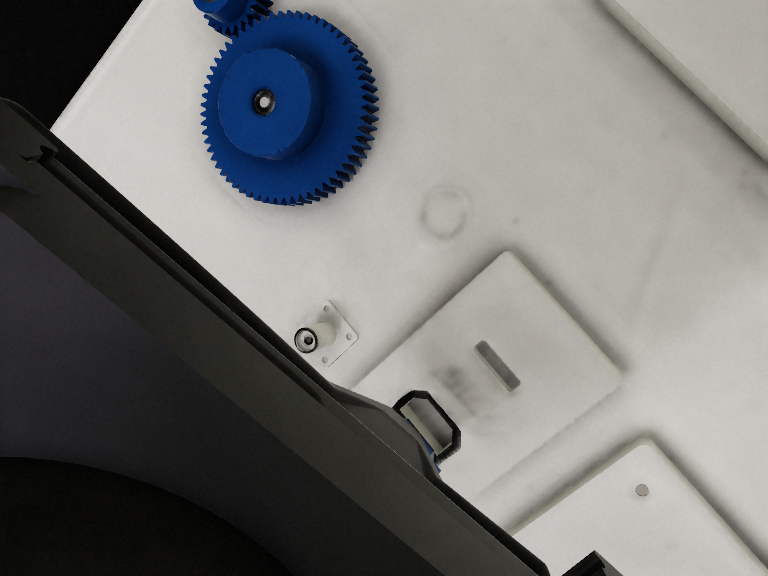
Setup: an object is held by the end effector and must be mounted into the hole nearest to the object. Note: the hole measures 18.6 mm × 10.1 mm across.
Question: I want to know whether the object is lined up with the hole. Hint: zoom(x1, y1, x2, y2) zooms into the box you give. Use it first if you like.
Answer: zoom(350, 350, 500, 500)
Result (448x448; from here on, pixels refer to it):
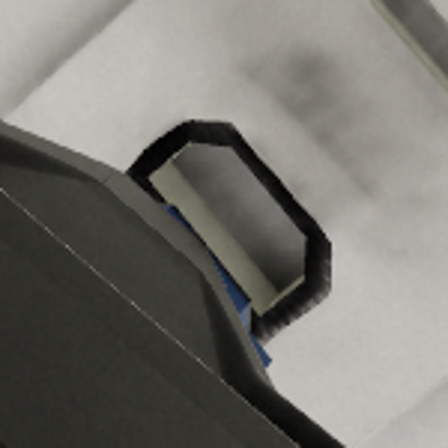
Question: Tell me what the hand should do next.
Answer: Tilt the object's back end 4 degrees left and 5 degrees down in the image, pivoting on its leading end. Move the object 1 mm left. Then guide it straight in.
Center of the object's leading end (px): [177, 281]
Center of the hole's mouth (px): [234, 220]
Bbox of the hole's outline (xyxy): [145, 143, 306, 311]
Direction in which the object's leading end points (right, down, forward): [0.29, 0.02, 0.96]
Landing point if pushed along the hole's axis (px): [239, 222]
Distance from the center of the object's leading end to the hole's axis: 1 mm
